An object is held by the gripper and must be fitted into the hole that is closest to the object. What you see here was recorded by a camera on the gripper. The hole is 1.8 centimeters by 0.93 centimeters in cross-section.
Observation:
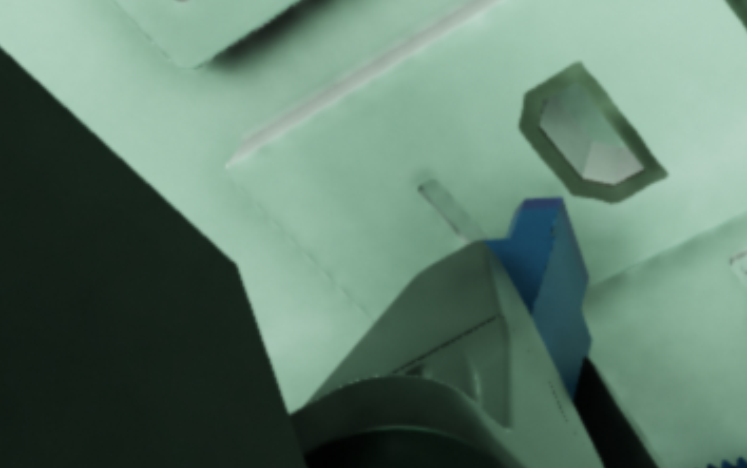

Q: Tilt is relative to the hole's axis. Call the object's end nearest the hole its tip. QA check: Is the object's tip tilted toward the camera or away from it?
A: The tip is tilted 7.2° toward the camera.
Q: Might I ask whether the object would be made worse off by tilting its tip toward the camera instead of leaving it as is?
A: Yes
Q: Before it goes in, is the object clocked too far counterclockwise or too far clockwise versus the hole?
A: clockwise
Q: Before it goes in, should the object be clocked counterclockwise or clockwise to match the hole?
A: counterclockwise
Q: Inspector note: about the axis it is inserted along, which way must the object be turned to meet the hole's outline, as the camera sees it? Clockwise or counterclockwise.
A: counterclockwise
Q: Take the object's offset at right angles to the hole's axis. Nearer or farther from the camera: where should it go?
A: nearer
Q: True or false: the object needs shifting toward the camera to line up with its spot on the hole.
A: True
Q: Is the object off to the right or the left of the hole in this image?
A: The left
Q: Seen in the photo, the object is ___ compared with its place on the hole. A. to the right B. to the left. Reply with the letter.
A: B
